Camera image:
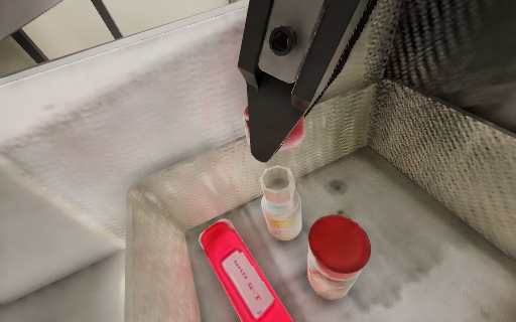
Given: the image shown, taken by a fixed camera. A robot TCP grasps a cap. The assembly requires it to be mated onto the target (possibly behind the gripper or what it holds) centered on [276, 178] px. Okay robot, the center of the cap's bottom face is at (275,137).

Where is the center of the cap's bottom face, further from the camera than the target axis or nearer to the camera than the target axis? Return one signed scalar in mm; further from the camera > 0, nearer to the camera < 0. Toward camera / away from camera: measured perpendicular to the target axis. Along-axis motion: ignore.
-1

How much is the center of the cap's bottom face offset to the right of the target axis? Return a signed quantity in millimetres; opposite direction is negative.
2

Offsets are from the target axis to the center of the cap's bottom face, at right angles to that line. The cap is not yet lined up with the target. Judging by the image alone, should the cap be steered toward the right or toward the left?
Toward the left

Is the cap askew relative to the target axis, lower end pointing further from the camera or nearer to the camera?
Nearer

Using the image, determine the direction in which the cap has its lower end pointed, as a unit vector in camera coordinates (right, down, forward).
[0.11, 0.84, 0.54]

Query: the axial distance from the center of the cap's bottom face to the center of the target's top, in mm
28 mm

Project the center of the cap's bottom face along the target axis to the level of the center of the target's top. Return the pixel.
(281,179)
